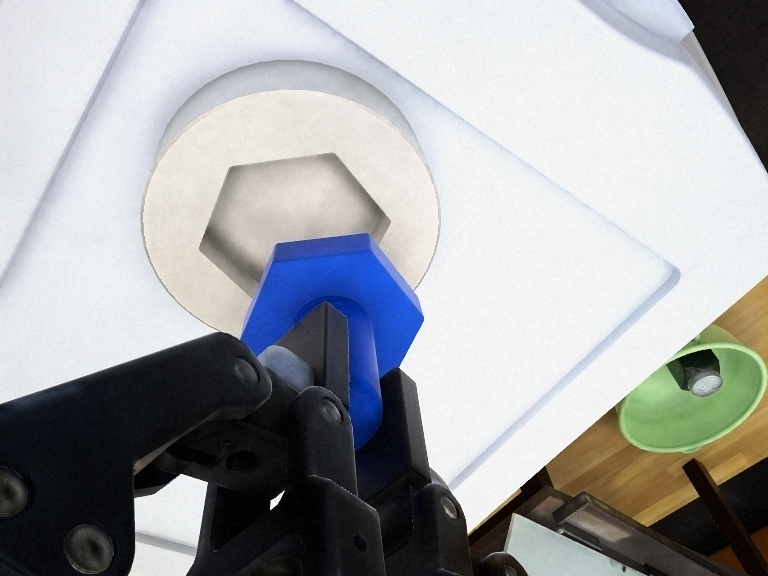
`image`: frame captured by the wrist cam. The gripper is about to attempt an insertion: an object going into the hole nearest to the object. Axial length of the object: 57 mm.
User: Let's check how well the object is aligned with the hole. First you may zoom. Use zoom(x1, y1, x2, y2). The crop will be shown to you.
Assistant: zoom(140, 50, 570, 480)
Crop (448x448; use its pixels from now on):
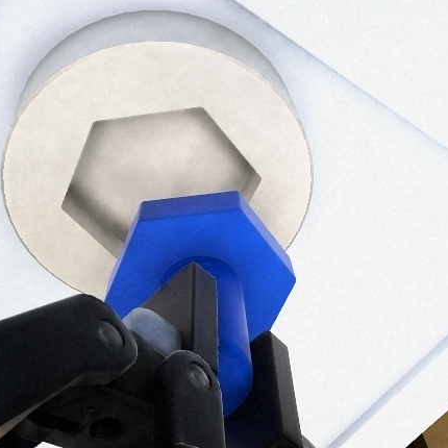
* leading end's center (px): (200, 268)
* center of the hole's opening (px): (162, 193)
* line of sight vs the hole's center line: 31.6°
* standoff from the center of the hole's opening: 16.4 mm
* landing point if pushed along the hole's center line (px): (196, 235)
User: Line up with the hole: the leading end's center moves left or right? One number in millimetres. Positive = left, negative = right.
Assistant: 8.9
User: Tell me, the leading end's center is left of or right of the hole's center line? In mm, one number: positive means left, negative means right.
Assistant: -8.9
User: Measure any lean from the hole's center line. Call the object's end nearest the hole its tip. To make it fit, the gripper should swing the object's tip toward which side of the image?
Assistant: Left
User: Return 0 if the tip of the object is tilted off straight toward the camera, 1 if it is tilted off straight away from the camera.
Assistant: 1
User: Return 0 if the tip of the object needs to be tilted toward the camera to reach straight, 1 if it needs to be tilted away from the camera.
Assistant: 0
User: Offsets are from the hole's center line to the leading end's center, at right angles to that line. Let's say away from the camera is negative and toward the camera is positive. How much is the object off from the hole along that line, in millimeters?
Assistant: -16.1 mm
